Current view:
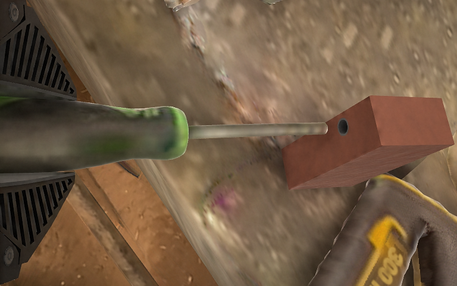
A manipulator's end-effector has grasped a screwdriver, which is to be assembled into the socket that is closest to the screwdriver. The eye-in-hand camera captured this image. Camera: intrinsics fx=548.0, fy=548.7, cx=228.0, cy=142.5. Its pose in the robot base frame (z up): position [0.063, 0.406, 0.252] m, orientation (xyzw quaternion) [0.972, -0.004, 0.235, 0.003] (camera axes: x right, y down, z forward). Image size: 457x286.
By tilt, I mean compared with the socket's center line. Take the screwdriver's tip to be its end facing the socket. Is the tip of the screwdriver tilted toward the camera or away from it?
toward
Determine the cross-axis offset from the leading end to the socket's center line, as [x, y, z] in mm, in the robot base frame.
[0.0, 0.6, 6.1]
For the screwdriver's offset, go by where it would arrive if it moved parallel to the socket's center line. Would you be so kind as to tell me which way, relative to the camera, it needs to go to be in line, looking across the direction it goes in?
Toward the camera
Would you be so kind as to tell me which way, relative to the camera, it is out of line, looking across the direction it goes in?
Away from the camera
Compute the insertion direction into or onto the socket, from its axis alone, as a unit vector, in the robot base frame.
[1.00, 0.00, 0.00]
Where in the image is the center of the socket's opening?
[343, 126]
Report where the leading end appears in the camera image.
[325, 128]
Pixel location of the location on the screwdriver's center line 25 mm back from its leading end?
[277, 128]
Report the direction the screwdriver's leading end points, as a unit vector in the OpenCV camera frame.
[0.92, -0.01, 0.39]
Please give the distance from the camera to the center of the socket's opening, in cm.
25.7 cm
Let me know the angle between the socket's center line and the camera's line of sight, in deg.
51.0
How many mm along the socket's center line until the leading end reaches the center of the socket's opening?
5 mm
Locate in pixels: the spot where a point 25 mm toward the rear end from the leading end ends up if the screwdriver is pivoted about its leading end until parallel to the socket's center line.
[279, 128]
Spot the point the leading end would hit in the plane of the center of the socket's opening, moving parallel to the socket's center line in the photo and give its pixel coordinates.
[334, 128]
